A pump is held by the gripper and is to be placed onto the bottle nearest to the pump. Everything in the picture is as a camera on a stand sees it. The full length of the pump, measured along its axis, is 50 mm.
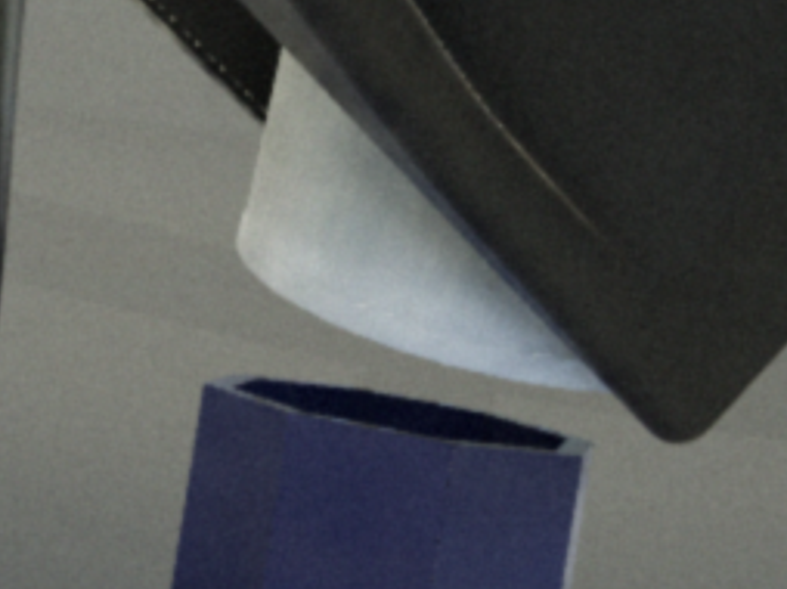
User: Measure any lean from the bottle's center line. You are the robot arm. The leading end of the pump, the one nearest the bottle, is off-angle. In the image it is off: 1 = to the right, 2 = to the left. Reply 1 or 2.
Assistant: 2
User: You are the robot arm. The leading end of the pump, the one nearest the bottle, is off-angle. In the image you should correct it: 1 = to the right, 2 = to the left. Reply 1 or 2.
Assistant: 1
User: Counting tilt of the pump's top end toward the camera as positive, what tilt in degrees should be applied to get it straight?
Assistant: -14°
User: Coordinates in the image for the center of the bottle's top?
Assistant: (399, 412)
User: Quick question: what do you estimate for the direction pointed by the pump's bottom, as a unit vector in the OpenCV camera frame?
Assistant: [-0.17, 0.95, 0.26]
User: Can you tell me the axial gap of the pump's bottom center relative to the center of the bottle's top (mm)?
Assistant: 7
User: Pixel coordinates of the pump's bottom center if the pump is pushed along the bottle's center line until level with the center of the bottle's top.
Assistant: (460, 420)
